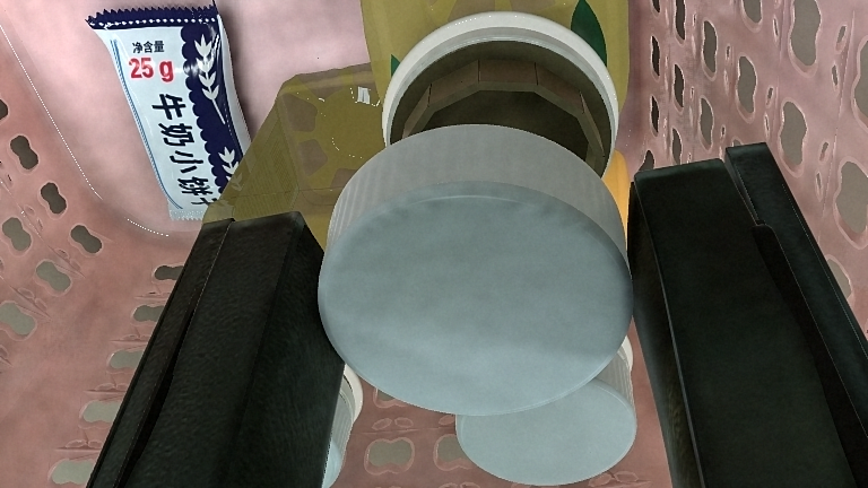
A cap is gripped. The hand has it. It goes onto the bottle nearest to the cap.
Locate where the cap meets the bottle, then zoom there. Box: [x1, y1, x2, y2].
[250, 0, 690, 440]
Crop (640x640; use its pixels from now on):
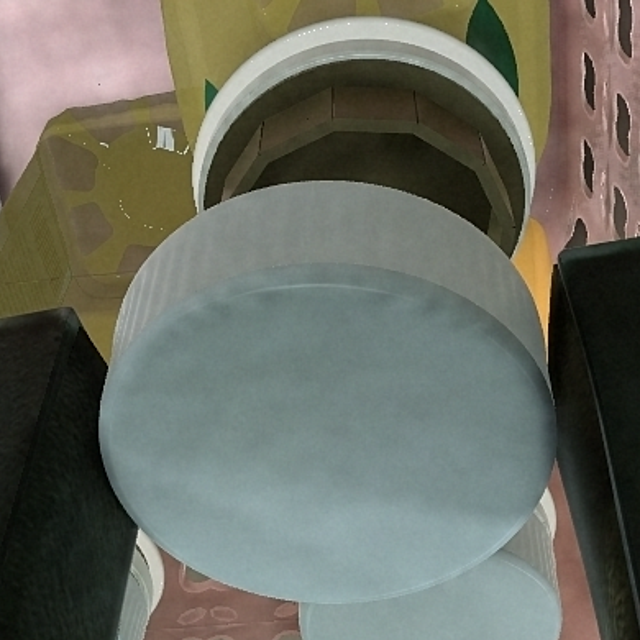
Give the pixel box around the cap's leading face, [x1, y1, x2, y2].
[117, 178, 541, 512]
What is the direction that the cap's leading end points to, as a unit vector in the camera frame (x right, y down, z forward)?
[0.06, -0.62, 0.78]
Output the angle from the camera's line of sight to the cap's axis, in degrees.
39 deg
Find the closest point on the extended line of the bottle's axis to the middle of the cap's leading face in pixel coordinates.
(367, 387)
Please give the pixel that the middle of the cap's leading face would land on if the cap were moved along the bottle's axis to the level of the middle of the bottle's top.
(329, 236)
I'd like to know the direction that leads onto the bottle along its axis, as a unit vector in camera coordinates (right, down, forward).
[0.06, -0.61, 0.79]
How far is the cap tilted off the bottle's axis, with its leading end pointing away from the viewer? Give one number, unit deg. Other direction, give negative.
-1
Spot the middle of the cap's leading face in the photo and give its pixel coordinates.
(326, 366)
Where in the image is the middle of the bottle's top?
(363, 254)
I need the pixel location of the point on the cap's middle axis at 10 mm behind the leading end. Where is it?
(324, 441)
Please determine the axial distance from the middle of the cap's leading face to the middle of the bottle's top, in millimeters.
23 mm
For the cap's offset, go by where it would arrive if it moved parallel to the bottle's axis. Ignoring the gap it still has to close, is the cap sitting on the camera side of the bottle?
Yes
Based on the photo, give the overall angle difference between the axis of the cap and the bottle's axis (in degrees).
1 deg
